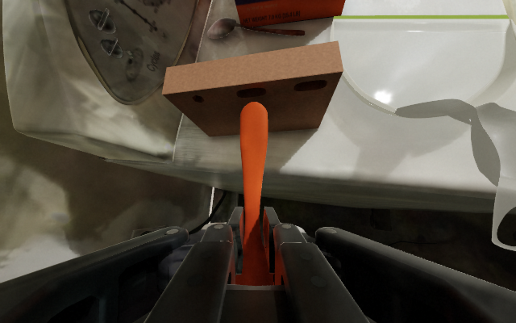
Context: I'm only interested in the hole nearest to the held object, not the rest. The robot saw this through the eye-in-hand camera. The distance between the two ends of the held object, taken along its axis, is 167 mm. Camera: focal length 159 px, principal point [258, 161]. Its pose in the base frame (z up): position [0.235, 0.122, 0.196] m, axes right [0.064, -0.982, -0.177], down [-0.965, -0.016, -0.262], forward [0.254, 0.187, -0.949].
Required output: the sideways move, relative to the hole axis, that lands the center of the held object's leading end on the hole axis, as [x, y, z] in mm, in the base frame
[-0.2, 3.1, -3.7]
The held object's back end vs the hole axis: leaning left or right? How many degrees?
0 degrees
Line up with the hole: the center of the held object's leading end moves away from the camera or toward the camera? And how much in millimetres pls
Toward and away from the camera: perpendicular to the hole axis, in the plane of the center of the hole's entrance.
Away, 4.3 mm
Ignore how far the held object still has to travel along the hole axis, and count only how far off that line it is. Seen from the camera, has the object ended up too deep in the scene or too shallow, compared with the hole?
Too shallow
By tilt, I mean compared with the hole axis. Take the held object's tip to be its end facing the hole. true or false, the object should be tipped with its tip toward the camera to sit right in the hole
false
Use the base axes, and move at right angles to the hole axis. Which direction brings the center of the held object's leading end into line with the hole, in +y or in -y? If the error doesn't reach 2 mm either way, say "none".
+y
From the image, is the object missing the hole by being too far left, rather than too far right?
No
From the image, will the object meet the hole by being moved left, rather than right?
Yes
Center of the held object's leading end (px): [253, 103]
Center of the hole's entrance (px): [251, 92]
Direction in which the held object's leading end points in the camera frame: [-0.01, -0.99, 0.16]
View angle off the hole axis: 51 degrees
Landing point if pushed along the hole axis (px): [253, 89]
